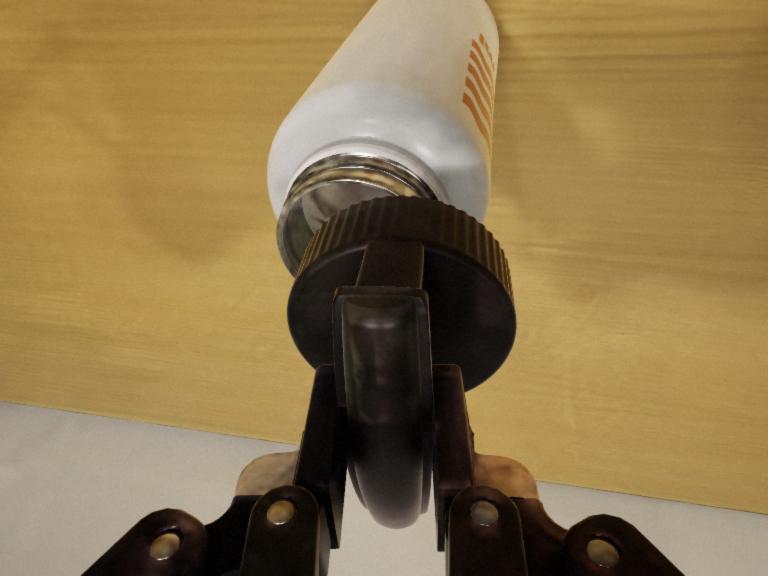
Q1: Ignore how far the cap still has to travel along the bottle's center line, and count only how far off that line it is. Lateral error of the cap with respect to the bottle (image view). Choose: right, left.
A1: Right
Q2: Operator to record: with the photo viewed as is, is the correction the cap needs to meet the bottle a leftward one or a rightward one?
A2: Leftward
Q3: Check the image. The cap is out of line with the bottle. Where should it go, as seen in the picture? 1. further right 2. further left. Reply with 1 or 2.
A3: 2
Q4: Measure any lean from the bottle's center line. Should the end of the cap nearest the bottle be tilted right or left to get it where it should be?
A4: right
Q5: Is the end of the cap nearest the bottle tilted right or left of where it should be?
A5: left
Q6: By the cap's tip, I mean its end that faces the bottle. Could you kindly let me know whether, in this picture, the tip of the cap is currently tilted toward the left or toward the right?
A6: The tip is tilted toward the left.
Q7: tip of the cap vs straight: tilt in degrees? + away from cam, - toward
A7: +2°
